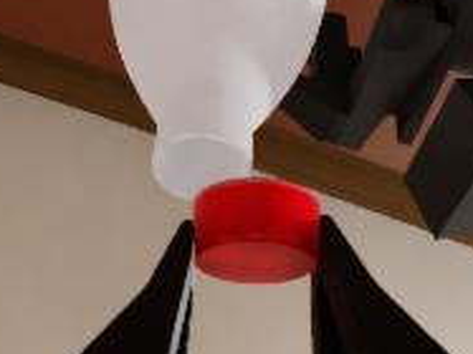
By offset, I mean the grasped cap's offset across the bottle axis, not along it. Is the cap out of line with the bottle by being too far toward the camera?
No

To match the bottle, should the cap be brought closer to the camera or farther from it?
Closer

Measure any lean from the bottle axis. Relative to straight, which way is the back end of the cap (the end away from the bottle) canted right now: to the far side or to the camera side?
Far side

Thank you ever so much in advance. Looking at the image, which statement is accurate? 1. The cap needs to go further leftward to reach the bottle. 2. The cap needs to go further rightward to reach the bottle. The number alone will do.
1
